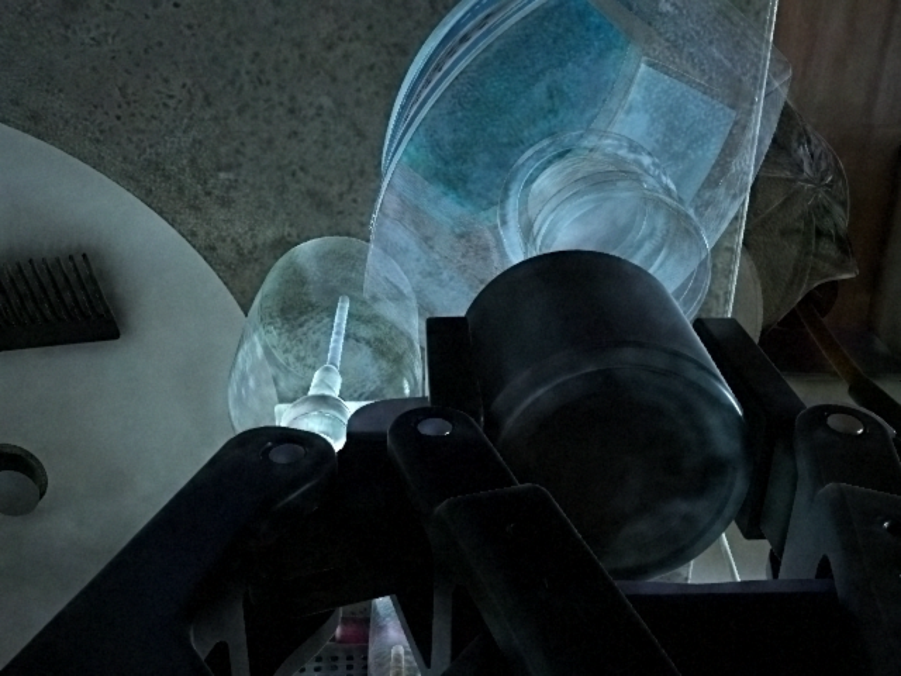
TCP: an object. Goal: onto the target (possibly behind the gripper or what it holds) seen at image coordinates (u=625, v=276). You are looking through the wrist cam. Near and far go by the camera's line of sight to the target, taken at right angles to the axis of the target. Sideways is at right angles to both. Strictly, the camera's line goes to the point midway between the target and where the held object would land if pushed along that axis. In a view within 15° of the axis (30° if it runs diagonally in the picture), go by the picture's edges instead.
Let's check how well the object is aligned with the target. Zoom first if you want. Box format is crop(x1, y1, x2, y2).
crop(361, 70, 901, 610)
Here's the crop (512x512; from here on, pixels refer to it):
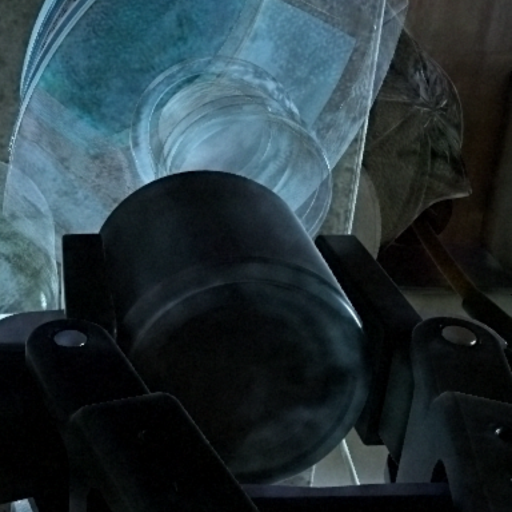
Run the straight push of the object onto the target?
Not yet. Shift the object 15.9 mm right and 1.8 mm towards the camera. Then push it straight on.
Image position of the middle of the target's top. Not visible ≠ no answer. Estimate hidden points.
(250, 195)
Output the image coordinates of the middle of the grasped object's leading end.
(199, 272)
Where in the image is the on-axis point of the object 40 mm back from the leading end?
(240, 377)
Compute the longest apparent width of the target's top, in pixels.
169 px
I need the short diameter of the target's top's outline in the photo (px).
152 px
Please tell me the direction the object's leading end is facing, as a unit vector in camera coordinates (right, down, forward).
[-0.04, -0.38, 0.92]
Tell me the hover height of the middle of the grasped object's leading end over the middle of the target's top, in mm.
18.8 mm
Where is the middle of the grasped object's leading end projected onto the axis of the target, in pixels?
(271, 227)
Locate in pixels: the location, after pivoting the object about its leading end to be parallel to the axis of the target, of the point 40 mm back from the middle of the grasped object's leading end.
(239, 378)
